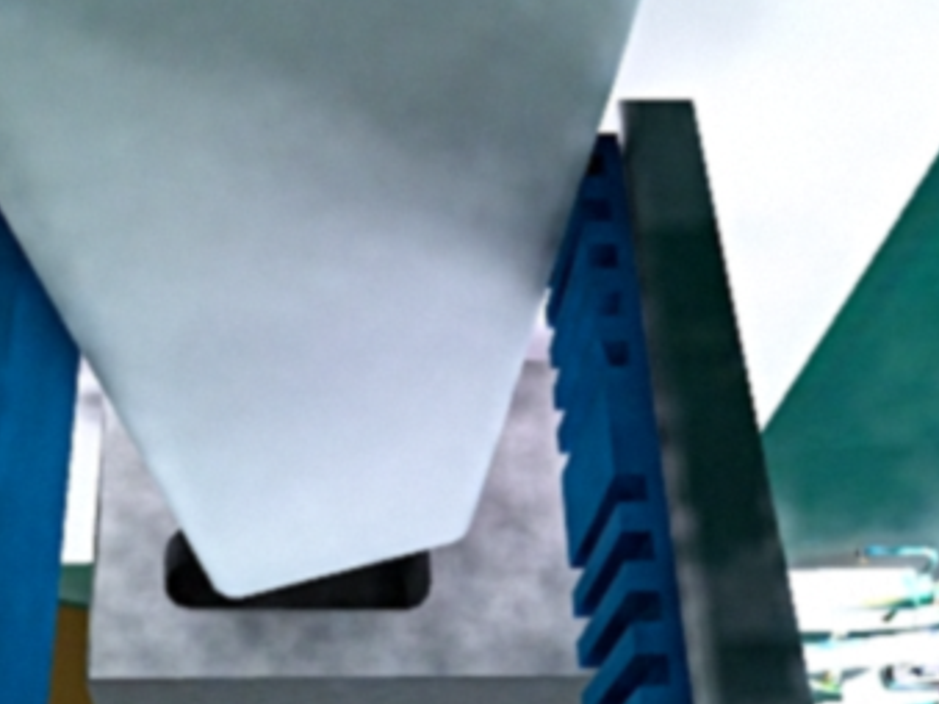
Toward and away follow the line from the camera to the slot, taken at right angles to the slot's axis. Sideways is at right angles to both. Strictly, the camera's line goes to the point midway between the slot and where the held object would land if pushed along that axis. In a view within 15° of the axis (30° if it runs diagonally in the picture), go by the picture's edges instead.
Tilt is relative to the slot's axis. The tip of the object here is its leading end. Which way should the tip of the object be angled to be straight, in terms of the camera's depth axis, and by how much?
Toward the camera, 5°

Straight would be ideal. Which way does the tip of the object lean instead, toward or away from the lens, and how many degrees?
Away from the lens, 5°

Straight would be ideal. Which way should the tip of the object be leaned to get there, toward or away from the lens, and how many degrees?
Toward the lens, 5°

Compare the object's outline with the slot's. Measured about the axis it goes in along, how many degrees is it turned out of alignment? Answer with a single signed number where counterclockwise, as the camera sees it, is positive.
+13 degrees

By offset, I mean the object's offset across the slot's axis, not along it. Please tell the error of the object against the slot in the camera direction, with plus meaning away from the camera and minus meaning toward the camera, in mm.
+5.2 mm

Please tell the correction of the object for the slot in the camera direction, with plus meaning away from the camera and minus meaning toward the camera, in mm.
-5.2 mm

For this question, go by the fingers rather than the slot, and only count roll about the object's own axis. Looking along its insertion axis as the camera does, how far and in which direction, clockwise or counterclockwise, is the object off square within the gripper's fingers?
It's 13° counterclockwise off square in the fingers.

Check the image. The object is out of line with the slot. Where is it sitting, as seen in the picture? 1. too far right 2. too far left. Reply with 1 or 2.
1

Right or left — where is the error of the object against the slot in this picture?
Right

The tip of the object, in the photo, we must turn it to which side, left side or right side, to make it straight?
left
